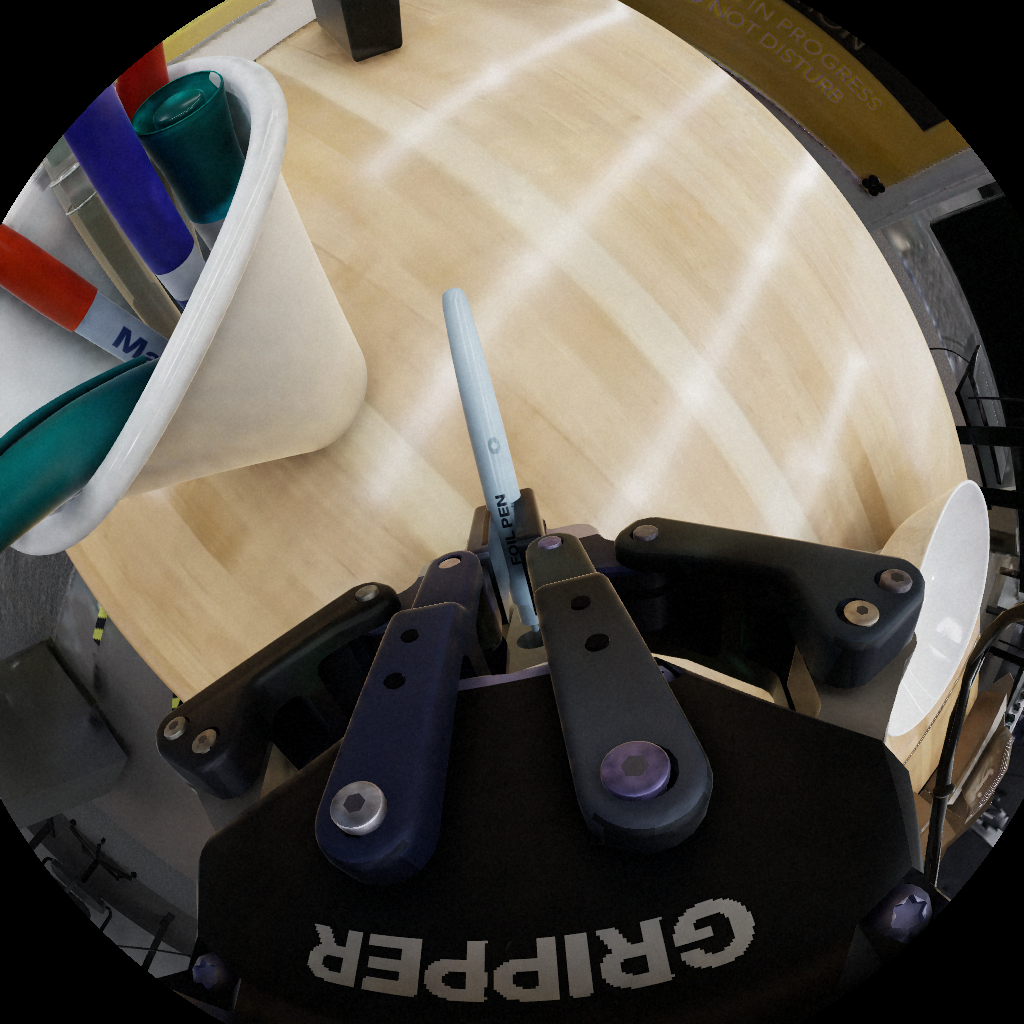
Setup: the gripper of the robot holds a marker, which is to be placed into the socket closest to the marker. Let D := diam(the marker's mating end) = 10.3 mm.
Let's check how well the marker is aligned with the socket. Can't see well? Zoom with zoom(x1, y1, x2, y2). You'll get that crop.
zoom(450, 520, 610, 680)
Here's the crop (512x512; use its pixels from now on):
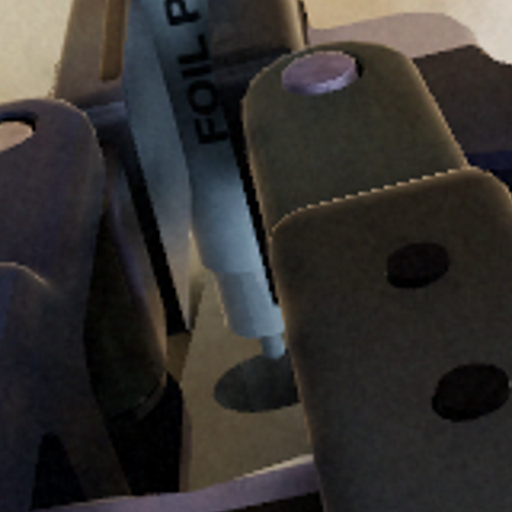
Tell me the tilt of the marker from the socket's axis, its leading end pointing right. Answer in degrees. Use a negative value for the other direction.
-1
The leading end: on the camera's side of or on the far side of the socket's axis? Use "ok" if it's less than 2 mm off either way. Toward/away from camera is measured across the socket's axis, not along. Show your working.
Leading end at [275, 357], socket at [275, 378]
Gap along the axis ≈ 4.4 mm
Pushed straight in, it lands at [284, 391]
Its miss has a component of 14.7 px towards the camera
Scale that way ≈ 4.1 px/mm
Offset = 14.7 / 4.1 = 3.6 mm
=> camera's side
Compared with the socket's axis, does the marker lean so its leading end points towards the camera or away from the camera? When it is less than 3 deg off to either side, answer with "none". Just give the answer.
away
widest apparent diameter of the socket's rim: 129 px
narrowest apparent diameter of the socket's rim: 58 px
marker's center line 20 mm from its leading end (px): [236, 201]
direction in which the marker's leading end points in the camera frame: [0.22, 0.92, 0.33]
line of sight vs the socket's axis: 63 deg
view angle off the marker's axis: 54 deg
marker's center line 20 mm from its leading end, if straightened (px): [230, 188]
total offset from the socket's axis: 3.6 mm
